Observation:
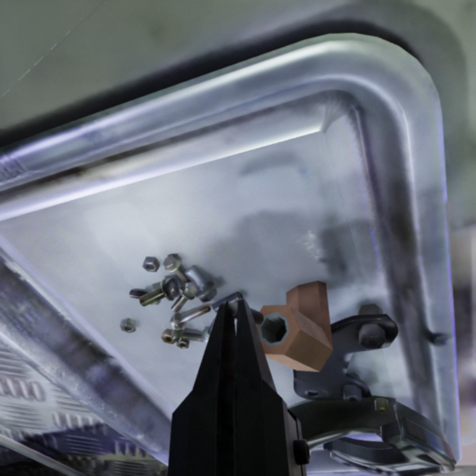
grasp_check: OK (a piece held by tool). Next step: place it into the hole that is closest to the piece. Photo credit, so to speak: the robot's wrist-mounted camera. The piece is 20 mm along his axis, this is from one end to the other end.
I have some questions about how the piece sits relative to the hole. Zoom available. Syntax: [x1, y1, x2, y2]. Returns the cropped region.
[220, 270, 320, 370]
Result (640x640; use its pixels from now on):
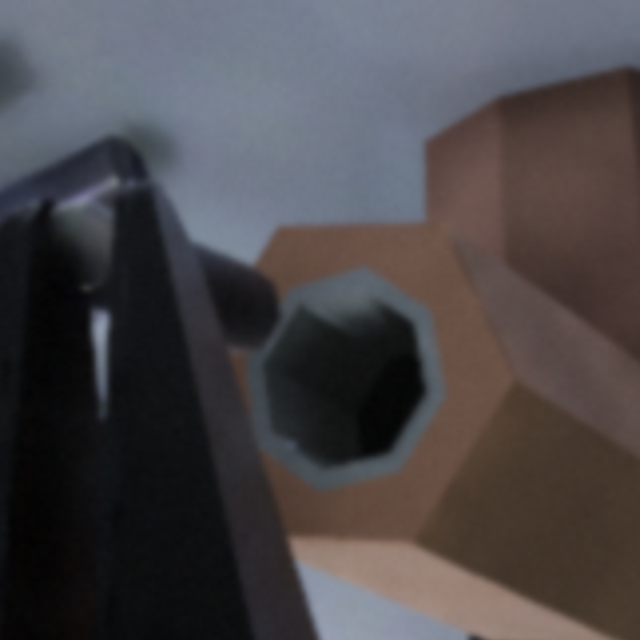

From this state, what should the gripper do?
Swing the piece's tail end 4 degrees toward the top of the picture and 7 degrees away from the viewer, pivoting on its leading end. Move the piece 4.5 mm toward the viewer. Then guide it straight in.
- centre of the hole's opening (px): (343, 377)
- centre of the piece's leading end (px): (241, 310)
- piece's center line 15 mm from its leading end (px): (120, 264)
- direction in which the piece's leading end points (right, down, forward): [0.43, 0.31, 0.85]
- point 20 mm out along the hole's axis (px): (163, 276)
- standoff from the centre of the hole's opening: 4.9 mm
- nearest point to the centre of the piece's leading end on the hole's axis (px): (302, 354)
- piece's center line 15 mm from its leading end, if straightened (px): (100, 230)
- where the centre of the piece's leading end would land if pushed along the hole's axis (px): (282, 333)
